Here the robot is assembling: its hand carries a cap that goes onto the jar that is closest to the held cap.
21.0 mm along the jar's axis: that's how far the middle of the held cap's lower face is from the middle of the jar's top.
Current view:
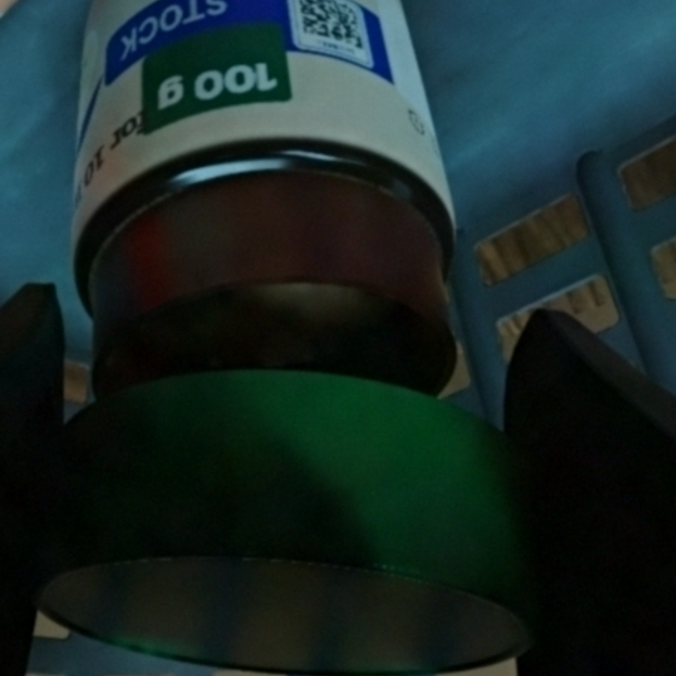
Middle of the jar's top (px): (273, 385)
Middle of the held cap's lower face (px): (285, 485)
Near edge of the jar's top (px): (263, 276)
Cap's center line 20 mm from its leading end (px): (277, 626)
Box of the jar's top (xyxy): [91, 276, 457, 458]
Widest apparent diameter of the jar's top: 367 px
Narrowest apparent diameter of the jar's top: 179 px
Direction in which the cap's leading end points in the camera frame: [0.09, -0.88, 0.46]
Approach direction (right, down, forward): [-0.05, -0.89, 0.46]
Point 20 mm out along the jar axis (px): (283, 499)
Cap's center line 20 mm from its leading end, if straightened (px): (298, 627)
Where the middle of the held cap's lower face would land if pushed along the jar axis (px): (273, 359)
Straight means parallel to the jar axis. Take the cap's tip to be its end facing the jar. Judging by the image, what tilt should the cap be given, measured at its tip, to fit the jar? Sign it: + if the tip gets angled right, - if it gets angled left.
-8°
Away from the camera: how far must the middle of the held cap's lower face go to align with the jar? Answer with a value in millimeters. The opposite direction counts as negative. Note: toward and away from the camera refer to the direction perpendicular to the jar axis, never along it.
8
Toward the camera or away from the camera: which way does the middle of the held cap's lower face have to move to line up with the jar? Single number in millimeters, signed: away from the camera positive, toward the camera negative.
8
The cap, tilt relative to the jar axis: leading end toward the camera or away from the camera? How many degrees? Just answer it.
Away, 1°
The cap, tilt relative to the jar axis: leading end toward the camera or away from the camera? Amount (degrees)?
Away, 1°
